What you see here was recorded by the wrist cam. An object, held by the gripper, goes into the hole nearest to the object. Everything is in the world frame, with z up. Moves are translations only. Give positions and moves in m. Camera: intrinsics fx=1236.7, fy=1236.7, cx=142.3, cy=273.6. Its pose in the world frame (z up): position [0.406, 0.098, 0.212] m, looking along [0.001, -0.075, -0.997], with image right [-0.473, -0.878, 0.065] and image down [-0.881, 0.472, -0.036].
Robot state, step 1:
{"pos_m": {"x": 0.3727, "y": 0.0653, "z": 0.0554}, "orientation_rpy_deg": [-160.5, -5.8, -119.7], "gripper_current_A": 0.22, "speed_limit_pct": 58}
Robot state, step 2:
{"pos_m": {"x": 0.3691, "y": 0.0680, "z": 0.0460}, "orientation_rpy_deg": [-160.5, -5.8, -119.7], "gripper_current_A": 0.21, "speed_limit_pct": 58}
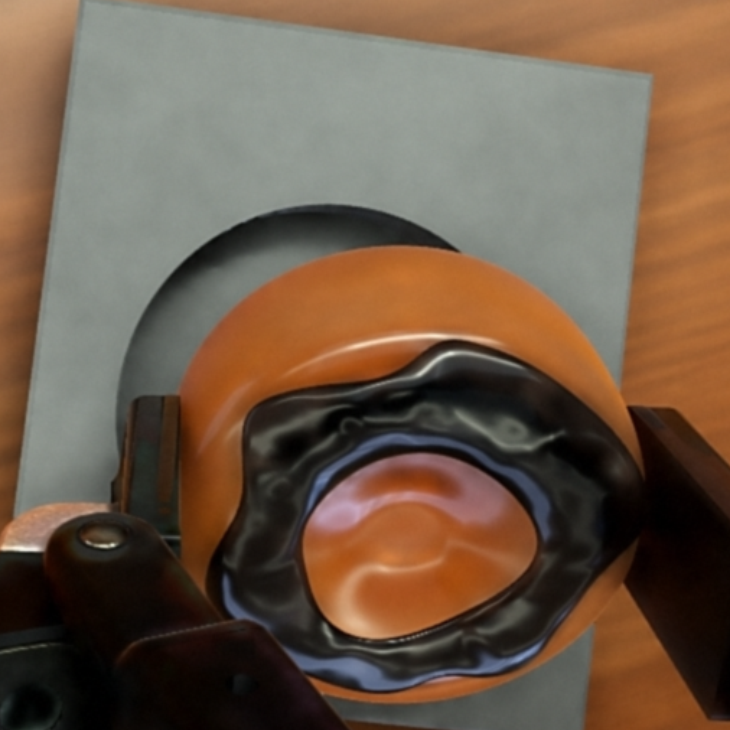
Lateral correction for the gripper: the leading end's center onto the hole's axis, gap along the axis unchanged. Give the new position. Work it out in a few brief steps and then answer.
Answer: Now at {"x": 0.3691, "y": 0.0680, "z": 0.0460}
Move by {"x": 0.0023, "y": 0.0034, "z": 0.0000}
x: 0.3691 + 0.0023 = 0.3714
y: 0.0680 + 0.0034 = 0.0714
z: 0.0460 + 0.0000 = 0.0460
Final answer: {"x": 0.3714, "y": 0.0714, "z": 0.0460}
